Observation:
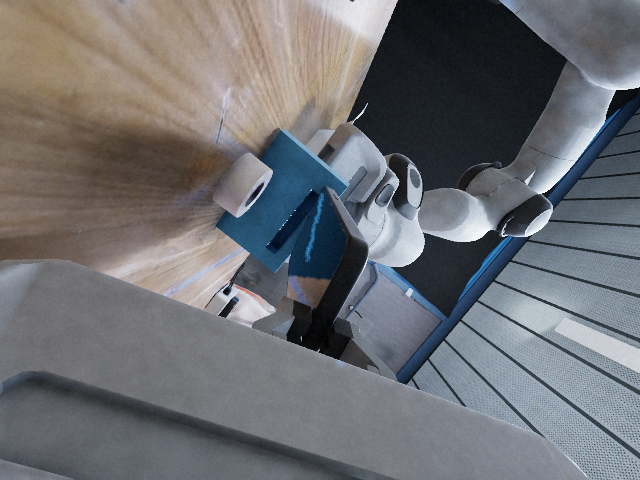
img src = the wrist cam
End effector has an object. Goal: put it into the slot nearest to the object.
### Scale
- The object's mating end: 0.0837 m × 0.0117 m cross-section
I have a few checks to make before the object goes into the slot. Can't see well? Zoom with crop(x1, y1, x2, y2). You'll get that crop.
crop(60, 110, 400, 450)
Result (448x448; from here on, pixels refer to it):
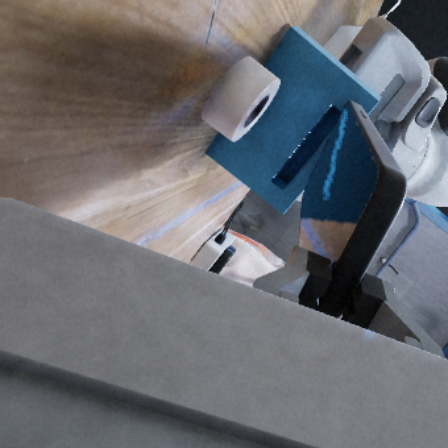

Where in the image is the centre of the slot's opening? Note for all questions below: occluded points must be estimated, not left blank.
(306, 149)

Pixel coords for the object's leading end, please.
(330, 150)

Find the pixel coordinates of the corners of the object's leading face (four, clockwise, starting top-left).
(344, 104), (357, 111), (317, 193), (304, 188)

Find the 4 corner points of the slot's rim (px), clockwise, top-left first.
(332, 103), (345, 115), (283, 191), (270, 181)

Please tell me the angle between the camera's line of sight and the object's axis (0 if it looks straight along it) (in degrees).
16.1°

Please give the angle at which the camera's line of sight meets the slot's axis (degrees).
22.8°

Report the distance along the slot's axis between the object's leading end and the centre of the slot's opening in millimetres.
Hard to tell from this far: probably 0 to 24 mm. A closer look would settle it.

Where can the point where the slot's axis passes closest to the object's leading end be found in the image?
(301, 155)

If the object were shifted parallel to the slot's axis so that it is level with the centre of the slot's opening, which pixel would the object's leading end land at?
(333, 145)

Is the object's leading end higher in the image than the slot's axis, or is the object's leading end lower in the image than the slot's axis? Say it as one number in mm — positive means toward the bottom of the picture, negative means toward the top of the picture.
-4.6

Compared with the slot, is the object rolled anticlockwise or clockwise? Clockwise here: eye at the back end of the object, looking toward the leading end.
Anticlockwise

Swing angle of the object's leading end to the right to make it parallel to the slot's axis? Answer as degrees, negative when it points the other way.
13.0

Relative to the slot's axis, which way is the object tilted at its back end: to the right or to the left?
Right

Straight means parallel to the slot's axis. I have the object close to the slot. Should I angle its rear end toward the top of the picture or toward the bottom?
Bottom

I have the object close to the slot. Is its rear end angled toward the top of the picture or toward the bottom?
Top
